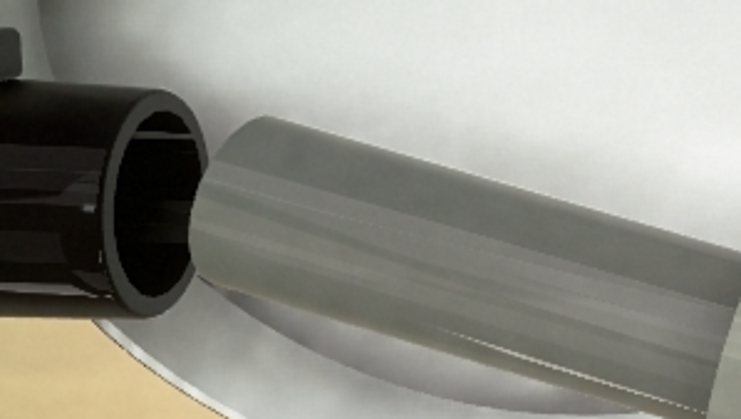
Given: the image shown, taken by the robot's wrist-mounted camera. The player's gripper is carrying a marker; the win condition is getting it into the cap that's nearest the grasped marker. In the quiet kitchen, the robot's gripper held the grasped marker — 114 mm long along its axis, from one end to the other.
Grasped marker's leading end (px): (248, 199)
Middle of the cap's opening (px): (161, 203)
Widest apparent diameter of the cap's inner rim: 188 px
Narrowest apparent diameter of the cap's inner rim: 89 px
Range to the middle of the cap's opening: 8.6 cm
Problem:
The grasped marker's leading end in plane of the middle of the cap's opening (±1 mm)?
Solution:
No
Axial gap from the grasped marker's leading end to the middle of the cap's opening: 7 mm
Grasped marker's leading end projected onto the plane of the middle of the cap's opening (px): (100, 194)
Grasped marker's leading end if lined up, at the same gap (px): (295, 208)
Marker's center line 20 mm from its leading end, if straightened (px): (647, 214)
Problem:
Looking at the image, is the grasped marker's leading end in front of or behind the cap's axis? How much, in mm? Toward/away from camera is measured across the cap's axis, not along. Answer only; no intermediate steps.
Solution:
In front, 6 mm
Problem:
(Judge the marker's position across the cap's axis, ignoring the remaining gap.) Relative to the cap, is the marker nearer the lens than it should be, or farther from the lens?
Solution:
Nearer
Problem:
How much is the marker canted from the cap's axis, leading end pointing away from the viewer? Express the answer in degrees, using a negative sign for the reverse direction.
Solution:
9
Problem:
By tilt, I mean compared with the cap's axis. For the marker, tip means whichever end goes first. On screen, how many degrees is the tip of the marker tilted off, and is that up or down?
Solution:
14°, up
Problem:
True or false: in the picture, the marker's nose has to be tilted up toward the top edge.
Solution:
False
